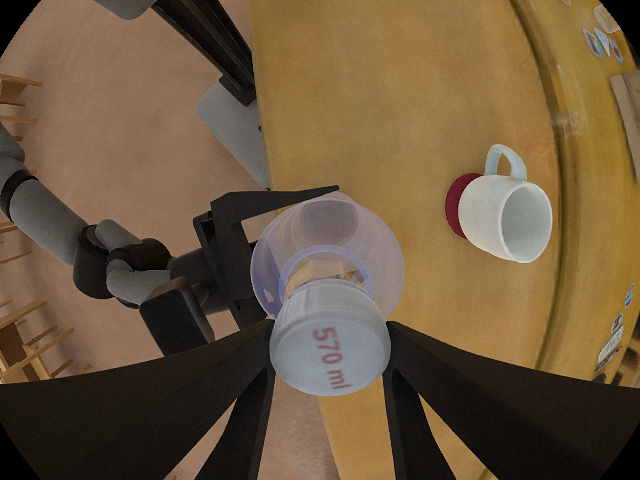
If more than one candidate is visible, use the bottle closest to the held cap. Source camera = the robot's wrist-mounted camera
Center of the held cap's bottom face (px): [329, 322]
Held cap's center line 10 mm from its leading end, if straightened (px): [329, 339]
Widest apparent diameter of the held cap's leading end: 99 px
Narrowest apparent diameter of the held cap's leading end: 80 px
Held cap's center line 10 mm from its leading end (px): [330, 341]
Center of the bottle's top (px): [323, 311]

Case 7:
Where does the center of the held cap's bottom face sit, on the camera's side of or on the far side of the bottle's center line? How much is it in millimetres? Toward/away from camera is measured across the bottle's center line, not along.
3 mm to the far side

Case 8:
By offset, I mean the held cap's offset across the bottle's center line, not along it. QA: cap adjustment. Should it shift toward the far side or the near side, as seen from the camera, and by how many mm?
Near side, 3 mm

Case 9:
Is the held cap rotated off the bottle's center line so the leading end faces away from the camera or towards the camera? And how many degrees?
5 degrees towards

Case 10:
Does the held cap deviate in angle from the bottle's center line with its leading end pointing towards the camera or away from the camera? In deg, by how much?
5 degrees towards
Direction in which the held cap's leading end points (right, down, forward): [0.02, -0.29, 0.96]
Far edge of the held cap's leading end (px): [327, 357]
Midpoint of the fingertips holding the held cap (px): [330, 339]
